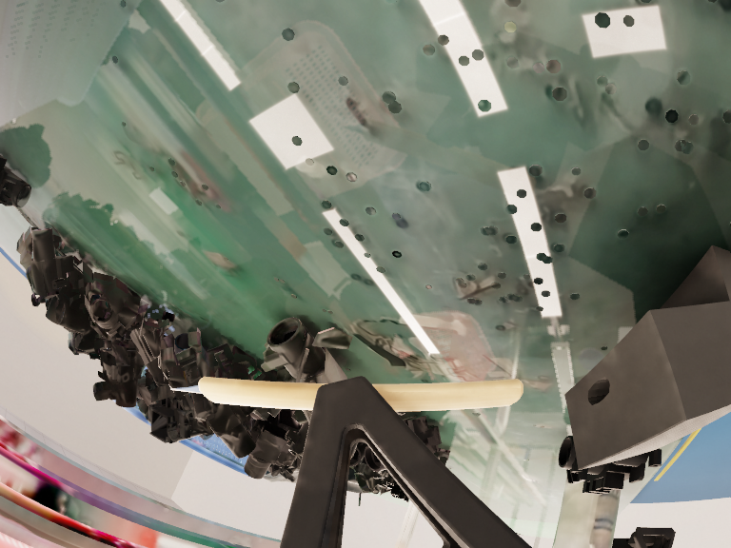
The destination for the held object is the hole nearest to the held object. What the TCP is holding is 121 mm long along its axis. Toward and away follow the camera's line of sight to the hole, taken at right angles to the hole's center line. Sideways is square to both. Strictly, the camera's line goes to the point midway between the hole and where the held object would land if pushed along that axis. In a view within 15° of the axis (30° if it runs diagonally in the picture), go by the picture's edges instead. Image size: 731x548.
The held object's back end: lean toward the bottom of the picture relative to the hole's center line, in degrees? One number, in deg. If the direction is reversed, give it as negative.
-1
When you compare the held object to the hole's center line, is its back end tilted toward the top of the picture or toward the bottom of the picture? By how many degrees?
up, 1 deg
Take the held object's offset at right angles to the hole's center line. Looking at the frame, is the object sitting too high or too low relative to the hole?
Too high
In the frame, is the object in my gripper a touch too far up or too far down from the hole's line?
up
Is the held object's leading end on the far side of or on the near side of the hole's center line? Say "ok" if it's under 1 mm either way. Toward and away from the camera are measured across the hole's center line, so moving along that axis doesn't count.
far side
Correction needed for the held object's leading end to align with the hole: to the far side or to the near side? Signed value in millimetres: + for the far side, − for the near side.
-2.4
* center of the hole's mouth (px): (598, 391)
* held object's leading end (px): (517, 392)
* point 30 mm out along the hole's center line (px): (519, 402)
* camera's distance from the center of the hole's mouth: 13.5 cm
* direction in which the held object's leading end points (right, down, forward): [1.00, -0.02, -0.06]
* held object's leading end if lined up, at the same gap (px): (520, 402)
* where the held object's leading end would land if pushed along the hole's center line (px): (594, 382)
